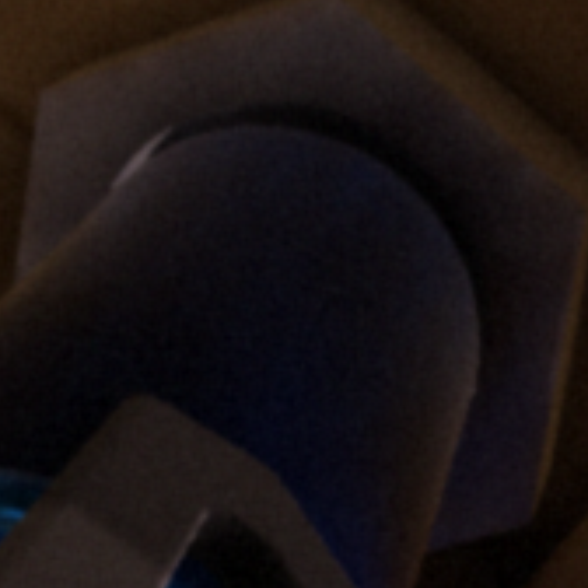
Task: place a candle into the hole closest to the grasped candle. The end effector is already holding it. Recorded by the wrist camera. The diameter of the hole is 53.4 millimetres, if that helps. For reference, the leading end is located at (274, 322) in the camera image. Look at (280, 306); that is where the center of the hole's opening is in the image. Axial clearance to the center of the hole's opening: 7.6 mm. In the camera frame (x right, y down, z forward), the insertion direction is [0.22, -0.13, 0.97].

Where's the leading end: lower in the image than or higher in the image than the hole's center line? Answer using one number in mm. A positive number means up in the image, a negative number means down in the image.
0.3
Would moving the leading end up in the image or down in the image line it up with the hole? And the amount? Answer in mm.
down, 0.3 mm
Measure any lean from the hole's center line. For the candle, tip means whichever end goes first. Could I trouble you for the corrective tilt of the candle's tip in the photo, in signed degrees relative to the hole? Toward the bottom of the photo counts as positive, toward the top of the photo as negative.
+2°
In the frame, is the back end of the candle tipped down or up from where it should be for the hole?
down
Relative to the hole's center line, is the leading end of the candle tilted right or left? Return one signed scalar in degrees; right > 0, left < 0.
-3
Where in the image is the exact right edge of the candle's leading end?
(479, 332)
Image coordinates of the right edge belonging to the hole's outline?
(488, 320)
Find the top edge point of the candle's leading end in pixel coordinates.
(271, 122)
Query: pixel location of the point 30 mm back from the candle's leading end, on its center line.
(219, 417)
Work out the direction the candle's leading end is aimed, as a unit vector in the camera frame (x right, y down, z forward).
[0.16, -0.17, 0.97]
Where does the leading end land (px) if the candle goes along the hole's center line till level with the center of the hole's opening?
(289, 304)
